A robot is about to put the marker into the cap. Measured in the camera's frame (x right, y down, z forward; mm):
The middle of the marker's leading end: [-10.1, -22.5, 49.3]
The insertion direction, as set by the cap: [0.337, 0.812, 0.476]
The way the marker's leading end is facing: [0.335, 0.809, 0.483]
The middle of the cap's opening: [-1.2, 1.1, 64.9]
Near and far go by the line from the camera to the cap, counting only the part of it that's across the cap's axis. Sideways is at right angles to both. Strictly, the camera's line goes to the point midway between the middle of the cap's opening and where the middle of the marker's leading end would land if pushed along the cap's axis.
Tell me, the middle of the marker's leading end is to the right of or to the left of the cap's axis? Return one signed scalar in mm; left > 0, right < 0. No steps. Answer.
-0.9
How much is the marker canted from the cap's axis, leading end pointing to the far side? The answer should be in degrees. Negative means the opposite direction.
0
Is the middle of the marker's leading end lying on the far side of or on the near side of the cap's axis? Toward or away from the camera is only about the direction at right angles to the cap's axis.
Near side
